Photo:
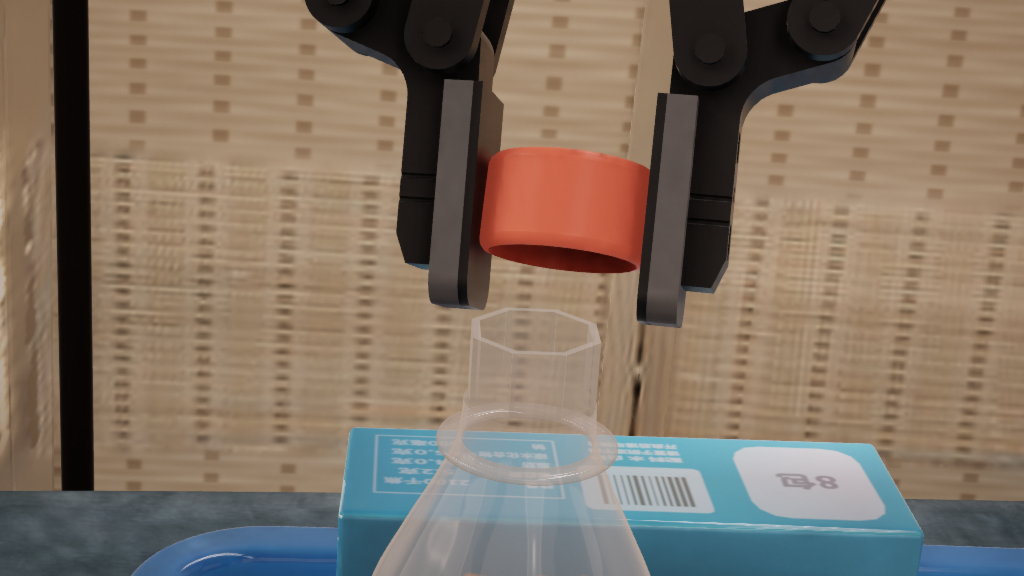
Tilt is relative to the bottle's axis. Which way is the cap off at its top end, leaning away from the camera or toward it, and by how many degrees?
Away from the camera, 27°
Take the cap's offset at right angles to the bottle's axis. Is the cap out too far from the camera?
No
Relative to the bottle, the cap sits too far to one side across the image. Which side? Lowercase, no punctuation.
right
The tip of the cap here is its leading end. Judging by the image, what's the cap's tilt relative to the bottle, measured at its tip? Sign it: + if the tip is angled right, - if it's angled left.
-3°
